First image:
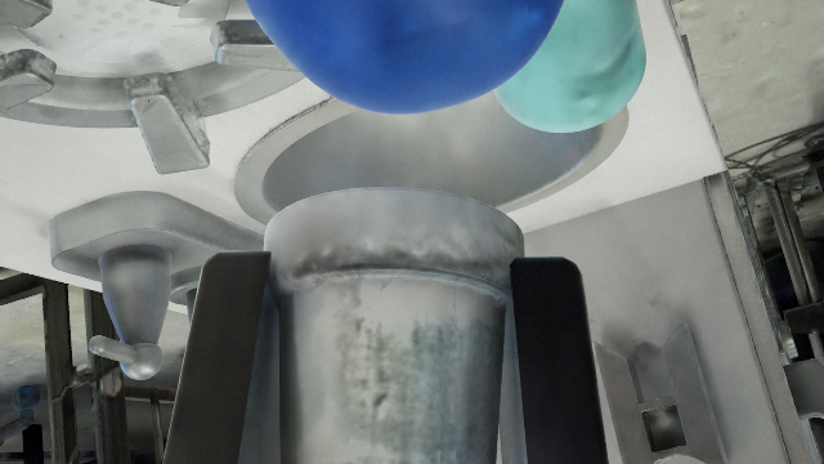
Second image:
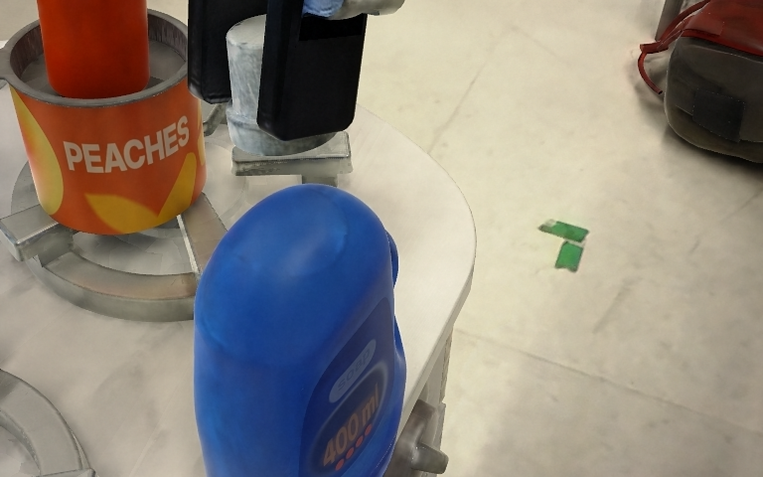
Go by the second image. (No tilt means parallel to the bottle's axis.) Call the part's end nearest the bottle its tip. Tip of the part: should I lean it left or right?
Left.
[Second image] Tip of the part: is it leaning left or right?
Right.
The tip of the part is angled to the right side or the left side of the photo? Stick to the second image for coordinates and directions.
It is angled to the right side.
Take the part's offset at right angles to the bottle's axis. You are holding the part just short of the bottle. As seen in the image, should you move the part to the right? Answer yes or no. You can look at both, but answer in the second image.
Yes
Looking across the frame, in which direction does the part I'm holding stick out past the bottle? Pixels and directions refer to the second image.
To the left.
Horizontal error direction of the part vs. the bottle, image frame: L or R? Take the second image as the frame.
L
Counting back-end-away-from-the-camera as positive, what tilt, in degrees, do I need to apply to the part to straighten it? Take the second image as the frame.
-10.9 degrees
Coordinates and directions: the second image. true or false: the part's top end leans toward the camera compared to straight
false
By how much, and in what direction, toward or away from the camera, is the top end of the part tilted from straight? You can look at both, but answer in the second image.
10.9° away from the camera
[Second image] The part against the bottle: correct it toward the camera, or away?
toward the camera
